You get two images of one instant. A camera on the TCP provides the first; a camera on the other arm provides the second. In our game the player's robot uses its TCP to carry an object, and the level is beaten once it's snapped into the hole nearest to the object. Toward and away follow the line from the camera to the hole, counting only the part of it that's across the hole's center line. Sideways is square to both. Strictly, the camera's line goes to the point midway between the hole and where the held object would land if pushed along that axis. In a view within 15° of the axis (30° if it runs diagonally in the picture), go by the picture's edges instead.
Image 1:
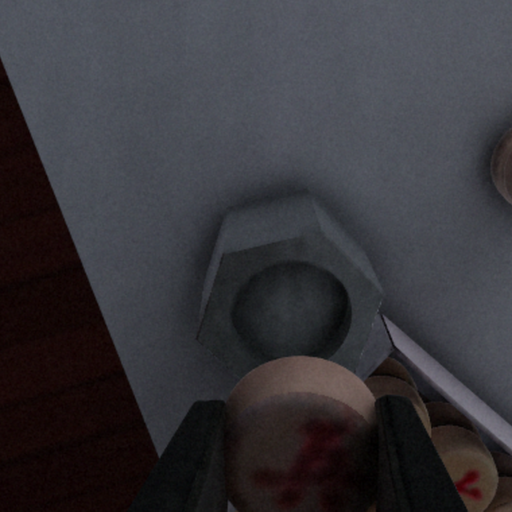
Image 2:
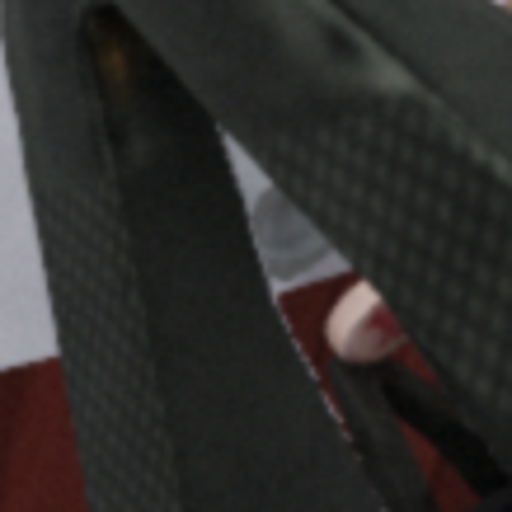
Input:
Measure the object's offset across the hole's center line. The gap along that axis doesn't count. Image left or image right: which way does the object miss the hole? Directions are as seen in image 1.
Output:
Image left

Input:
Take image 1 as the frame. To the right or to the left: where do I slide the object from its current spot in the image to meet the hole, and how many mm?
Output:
To the right, 0.8 mm

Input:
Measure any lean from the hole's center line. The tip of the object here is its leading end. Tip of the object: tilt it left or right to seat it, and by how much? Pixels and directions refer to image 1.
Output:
Left by 6°

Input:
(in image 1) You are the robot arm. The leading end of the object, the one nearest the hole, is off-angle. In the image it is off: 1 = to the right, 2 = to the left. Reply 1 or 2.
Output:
1

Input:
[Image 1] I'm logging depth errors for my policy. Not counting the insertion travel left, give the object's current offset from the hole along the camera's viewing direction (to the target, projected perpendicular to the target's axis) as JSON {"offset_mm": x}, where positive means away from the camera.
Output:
{"offset_mm": -6.3}

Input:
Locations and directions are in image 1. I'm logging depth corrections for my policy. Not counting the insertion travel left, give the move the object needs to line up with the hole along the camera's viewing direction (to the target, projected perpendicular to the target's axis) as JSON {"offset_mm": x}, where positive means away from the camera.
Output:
{"offset_mm": 6.3}

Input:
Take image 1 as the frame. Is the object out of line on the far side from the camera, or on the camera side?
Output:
On the camera side, 6.3 mm.
